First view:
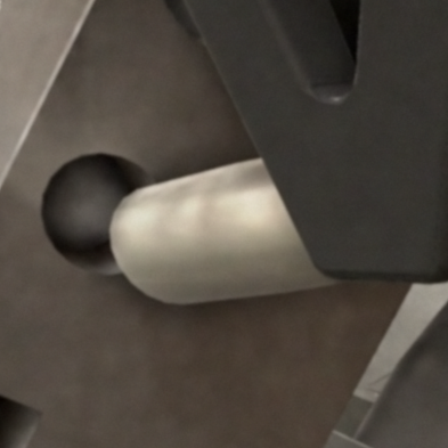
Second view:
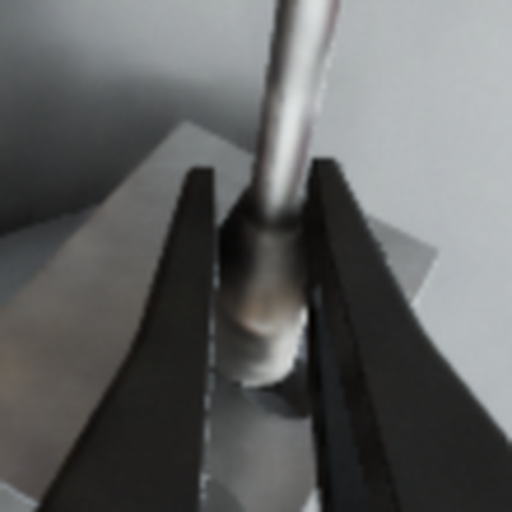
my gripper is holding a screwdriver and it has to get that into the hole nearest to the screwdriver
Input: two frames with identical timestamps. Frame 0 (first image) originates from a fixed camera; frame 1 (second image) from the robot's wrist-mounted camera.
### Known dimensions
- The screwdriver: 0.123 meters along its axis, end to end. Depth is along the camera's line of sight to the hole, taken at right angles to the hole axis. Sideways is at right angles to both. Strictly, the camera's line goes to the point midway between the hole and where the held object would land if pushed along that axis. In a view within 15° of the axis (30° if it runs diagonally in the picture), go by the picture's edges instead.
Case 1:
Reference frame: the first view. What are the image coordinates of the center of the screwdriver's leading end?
[165, 246]
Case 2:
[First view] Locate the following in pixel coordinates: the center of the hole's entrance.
[104, 214]
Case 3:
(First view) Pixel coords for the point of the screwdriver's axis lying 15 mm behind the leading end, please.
[247, 230]
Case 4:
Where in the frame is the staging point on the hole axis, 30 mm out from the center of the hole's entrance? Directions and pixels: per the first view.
[229, 288]
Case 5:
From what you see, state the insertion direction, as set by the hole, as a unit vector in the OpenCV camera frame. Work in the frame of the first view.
[-0.33, -0.29, 0.90]
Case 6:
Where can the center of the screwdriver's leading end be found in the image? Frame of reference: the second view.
[247, 345]
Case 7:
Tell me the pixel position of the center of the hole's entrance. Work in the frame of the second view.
[278, 380]
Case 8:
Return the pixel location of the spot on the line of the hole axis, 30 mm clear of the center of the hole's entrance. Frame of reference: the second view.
[331, 247]
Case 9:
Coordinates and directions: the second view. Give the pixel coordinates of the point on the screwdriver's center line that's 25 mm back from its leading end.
[259, 280]
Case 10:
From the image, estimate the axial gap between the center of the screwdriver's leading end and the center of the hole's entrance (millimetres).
3.6
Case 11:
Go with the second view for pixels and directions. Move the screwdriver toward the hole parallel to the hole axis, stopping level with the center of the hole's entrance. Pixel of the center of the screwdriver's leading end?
[241, 360]
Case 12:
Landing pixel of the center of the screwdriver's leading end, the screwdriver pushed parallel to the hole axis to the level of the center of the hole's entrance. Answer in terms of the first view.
[152, 238]
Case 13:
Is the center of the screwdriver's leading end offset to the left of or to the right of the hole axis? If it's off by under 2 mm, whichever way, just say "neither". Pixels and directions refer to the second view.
Left
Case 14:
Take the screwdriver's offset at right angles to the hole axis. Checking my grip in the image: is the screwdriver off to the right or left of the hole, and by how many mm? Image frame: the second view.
Left, 6.5 mm
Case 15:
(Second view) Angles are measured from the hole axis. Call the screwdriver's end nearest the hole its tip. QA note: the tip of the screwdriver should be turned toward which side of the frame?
Left
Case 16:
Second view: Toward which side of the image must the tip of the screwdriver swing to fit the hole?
Left
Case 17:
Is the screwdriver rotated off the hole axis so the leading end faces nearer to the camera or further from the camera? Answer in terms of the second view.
Further
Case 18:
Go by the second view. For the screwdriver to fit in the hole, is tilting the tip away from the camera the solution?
No
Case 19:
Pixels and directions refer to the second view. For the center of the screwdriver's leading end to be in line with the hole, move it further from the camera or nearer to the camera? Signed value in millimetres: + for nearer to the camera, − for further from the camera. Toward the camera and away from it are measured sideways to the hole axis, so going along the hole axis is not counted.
1.1
